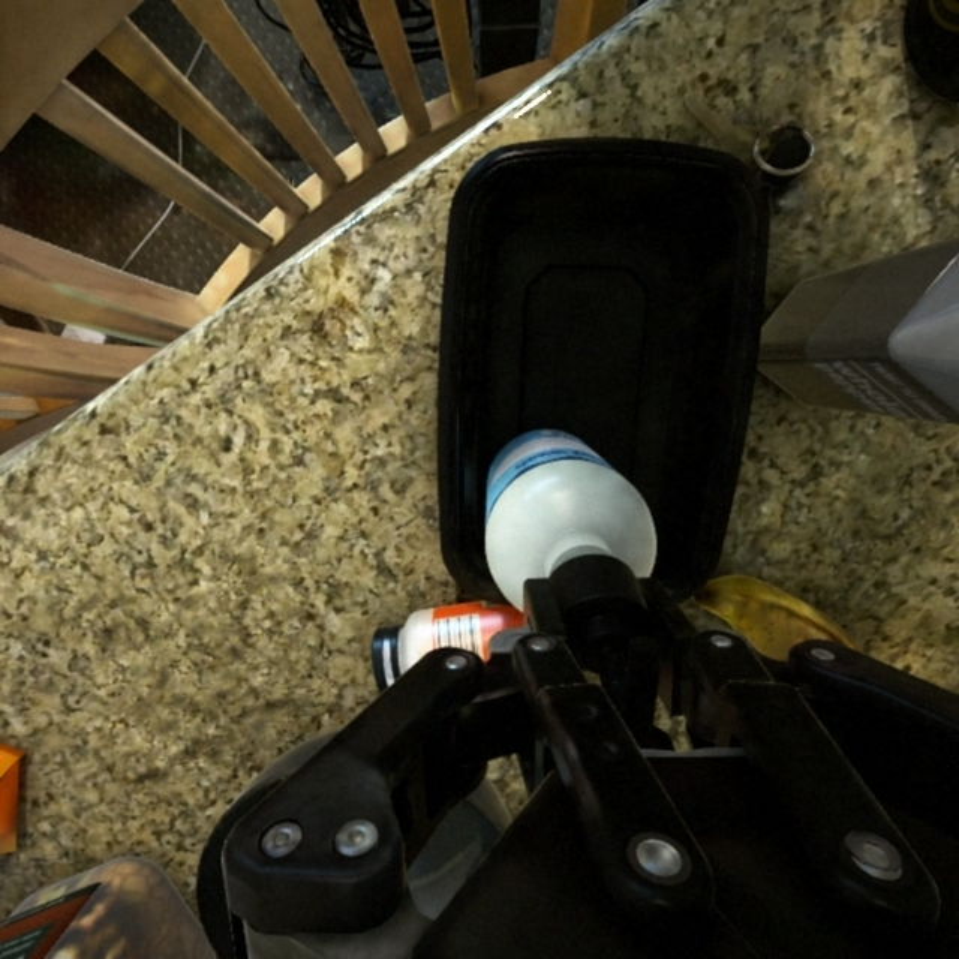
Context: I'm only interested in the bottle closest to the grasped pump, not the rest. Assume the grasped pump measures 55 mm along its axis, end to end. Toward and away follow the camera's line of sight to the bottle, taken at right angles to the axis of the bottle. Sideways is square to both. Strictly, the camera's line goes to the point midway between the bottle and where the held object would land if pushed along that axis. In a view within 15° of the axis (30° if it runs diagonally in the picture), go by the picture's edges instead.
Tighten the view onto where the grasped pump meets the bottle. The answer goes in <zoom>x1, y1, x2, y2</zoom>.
<zoom>380, 470, 720, 810</zoom>
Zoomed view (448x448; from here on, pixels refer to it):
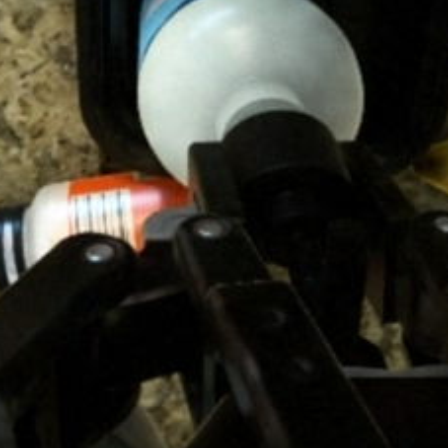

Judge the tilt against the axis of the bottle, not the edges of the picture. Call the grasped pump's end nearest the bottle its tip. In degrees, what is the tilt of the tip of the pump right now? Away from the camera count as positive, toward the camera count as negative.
-16.2°

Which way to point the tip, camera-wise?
Away from the camera.

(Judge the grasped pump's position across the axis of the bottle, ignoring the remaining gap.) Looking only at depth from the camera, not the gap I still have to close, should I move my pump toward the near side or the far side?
Toward the far side.

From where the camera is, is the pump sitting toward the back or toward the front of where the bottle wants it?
front

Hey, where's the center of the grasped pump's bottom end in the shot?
(275, 157)

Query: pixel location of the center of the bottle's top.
(269, 143)

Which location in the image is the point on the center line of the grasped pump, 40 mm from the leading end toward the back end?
(317, 305)

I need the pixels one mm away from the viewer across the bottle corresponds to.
3.8

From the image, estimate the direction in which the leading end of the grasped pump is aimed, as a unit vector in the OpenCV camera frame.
[-0.01, -0.48, 0.88]

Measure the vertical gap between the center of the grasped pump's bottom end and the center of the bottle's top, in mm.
17 mm

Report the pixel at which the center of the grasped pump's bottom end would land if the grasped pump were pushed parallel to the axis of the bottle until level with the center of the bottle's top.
(263, 130)
